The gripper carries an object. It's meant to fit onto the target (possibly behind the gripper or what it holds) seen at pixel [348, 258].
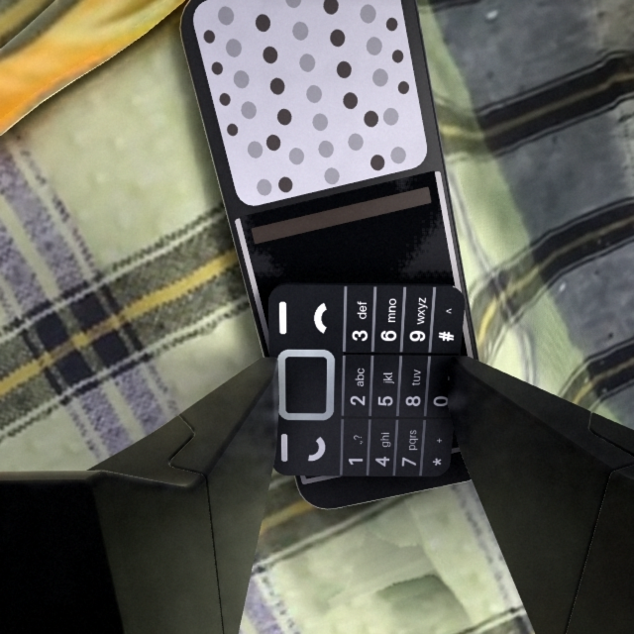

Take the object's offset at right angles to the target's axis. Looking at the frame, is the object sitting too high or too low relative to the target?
Too low

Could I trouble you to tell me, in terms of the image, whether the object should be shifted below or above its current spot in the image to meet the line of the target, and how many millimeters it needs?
Above, 28 mm

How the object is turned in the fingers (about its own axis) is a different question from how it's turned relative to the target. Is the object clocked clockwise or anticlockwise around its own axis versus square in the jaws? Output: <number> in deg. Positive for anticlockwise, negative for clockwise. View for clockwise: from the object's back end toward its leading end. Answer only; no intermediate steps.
-1

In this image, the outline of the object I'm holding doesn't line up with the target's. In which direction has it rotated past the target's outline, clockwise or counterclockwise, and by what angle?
Clockwise, 14°.

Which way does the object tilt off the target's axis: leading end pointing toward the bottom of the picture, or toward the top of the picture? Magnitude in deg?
up, 5°

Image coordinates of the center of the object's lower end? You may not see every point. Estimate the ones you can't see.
(362, 381)

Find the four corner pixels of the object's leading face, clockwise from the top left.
(268, 282), (462, 283), (446, 470), (272, 469)

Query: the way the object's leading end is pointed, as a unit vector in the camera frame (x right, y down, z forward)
[0.00, -0.27, 0.96]

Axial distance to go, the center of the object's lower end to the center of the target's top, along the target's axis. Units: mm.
Unclear from nearly end-on: probably 0 to 6 mm. A look from the side would settle it.

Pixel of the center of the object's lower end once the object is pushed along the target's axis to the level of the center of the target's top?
(361, 377)

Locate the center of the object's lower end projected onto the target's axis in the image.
(349, 259)
